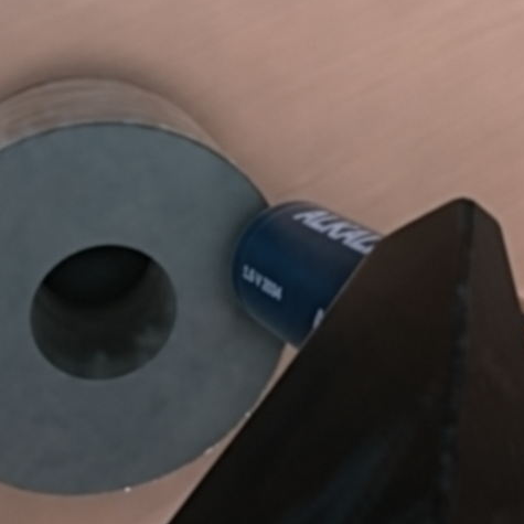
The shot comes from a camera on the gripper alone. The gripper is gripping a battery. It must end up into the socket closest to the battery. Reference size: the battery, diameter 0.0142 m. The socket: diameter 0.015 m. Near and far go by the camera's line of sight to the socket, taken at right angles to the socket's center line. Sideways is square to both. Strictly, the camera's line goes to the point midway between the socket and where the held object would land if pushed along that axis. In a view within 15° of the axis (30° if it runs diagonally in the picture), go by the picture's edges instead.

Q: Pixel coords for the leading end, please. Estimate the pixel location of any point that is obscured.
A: [289, 261]
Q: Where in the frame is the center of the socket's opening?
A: [105, 312]
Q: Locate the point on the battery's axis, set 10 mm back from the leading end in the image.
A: [330, 285]
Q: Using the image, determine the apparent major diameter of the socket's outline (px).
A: 150 px
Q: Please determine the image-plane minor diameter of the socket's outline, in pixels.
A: 133 px
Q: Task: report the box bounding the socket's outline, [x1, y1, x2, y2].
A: [30, 244, 176, 380]
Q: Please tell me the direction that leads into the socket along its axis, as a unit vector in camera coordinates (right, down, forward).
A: [-0.38, -0.10, 0.92]
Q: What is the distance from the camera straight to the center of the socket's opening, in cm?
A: 12.3 cm
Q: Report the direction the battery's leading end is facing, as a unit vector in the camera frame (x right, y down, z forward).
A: [-0.57, -0.11, 0.82]
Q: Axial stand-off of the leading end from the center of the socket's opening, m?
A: 0.004 m
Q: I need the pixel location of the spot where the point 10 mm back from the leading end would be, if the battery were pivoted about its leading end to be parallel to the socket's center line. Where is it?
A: [310, 286]
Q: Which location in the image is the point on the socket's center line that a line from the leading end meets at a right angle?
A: [107, 322]
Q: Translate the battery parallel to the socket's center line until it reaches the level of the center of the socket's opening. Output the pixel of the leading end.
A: [283, 253]
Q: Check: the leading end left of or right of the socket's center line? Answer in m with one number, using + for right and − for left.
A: 0.020
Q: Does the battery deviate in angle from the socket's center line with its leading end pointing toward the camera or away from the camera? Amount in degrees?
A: Toward, 6°
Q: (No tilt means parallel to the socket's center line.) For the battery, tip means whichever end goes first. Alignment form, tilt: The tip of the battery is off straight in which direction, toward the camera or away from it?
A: The tip is off straight by 6° toward the camera.
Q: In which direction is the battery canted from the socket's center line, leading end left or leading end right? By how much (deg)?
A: Left, 11°
